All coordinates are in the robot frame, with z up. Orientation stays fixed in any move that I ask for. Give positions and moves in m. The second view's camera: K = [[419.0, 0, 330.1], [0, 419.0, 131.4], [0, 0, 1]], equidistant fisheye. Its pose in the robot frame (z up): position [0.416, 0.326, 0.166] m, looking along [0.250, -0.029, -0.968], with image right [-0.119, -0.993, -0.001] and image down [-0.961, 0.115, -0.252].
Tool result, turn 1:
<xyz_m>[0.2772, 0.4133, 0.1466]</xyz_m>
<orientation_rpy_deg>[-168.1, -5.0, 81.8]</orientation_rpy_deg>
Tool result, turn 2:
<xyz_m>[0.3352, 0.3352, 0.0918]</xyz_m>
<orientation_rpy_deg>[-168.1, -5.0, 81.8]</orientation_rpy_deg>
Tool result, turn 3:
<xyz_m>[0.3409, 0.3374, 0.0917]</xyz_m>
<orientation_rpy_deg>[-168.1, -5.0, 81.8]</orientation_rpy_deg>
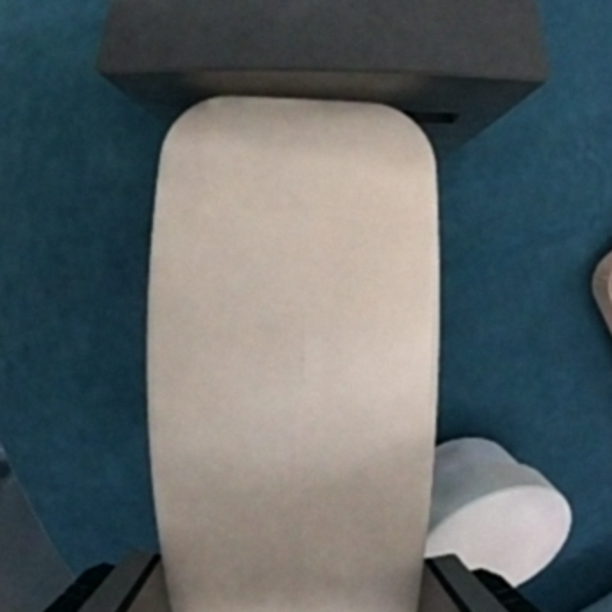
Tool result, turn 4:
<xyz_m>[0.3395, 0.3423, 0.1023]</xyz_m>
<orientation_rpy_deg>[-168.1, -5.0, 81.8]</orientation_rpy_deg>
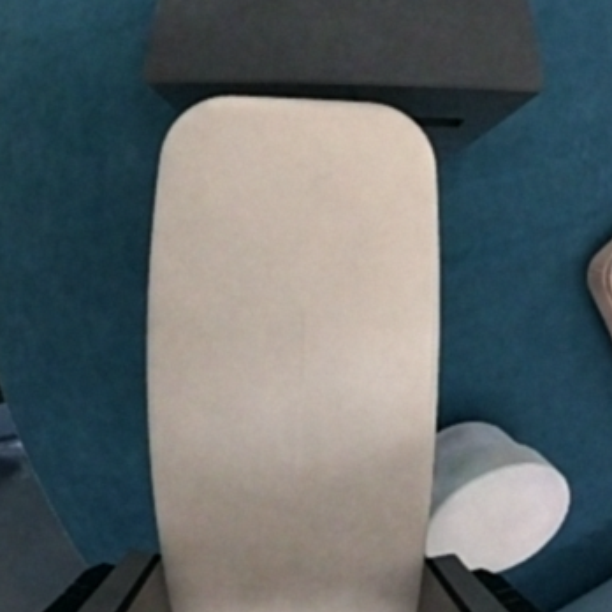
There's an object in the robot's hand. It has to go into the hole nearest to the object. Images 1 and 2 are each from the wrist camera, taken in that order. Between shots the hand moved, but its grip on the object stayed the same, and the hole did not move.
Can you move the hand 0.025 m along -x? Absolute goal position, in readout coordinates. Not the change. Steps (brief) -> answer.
Now at [0.3395, 0.3423, 0.1023]
Move by [-0.0250, 0.0000, 0.0000]
x: 0.3395 - 0.0250 = 0.3145
y: 0.3423 + 0.0000 = 0.3423
z: 0.1023 + 0.0000 = 0.1023
Final answer: [0.3145, 0.3423, 0.1023]
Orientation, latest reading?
[-168.1, -5.0, 81.8]
